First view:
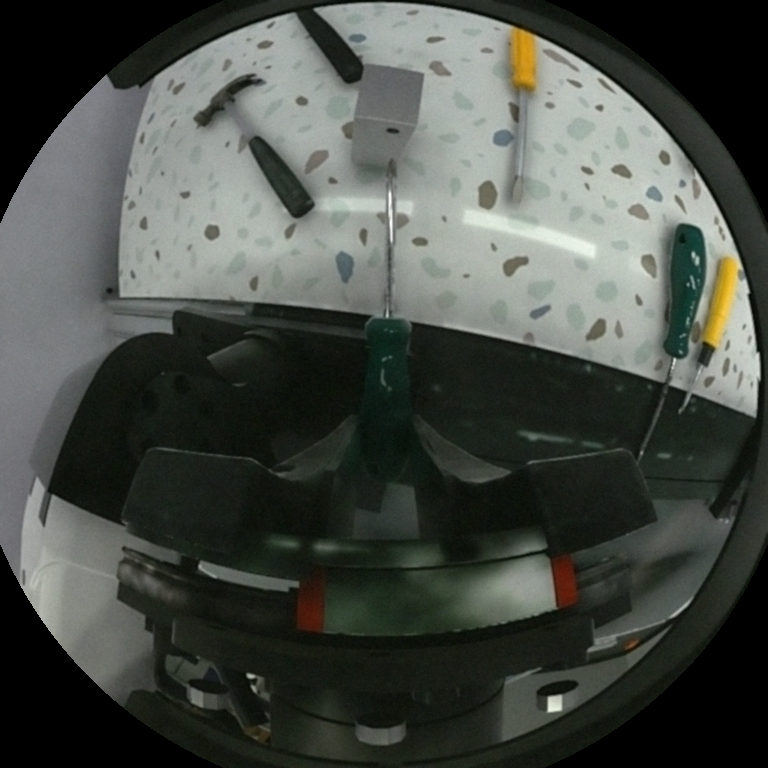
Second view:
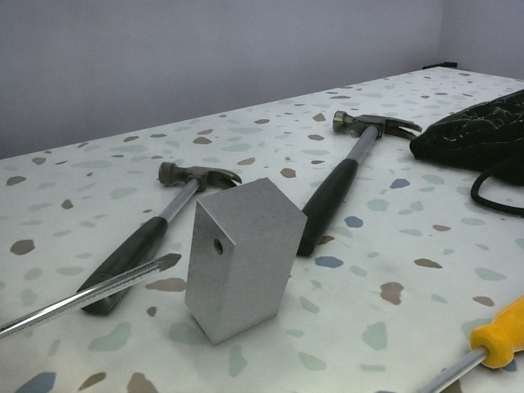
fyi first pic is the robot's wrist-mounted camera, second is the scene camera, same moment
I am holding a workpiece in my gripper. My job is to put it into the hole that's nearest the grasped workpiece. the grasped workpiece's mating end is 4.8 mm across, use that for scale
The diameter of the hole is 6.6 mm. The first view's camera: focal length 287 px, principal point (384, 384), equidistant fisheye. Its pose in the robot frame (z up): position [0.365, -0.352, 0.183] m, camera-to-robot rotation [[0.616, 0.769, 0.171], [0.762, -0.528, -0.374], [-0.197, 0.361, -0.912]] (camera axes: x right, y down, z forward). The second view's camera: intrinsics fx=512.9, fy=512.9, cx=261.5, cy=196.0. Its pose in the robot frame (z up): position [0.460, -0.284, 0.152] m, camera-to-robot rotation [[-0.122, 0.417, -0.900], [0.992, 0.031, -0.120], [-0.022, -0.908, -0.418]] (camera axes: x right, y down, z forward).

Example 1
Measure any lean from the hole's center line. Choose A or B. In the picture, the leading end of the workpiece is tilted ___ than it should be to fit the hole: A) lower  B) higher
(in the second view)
B
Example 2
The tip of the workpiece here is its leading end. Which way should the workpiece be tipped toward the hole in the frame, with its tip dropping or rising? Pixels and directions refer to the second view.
dropping
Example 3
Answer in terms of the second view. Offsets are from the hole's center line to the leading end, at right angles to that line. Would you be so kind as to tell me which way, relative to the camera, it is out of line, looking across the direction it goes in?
Toward the camera
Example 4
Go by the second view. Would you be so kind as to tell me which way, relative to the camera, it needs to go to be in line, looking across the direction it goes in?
Away from the camera
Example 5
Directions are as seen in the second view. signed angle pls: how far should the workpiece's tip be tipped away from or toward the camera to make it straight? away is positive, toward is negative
-5°
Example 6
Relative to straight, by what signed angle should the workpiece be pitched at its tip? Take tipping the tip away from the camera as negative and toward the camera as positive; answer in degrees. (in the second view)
+5°
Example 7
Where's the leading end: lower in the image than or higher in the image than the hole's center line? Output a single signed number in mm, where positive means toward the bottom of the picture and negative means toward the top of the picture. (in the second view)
-2
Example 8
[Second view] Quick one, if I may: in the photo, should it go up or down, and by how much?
Down, 2 mm
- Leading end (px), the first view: (392, 158)
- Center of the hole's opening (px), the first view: (392, 130)
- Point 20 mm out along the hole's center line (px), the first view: (387, 166)
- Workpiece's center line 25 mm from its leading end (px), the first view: (391, 208)
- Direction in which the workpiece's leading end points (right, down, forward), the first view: [0.02, -0.93, -0.37]
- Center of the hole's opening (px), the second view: (218, 246)
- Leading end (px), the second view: (180, 255)
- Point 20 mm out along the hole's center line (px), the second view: (170, 264)
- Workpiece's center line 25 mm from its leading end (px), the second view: (117, 283)
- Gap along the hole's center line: 17 mm
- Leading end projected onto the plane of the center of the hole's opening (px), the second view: (221, 240)
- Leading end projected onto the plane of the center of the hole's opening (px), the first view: (396, 127)
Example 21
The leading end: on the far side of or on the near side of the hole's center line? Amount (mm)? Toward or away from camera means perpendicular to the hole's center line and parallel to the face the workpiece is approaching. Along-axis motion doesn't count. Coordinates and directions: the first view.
4 mm to the near side
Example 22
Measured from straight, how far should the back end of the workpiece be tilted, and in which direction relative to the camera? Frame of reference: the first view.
2°, away from the camera
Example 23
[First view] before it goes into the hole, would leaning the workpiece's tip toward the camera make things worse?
no
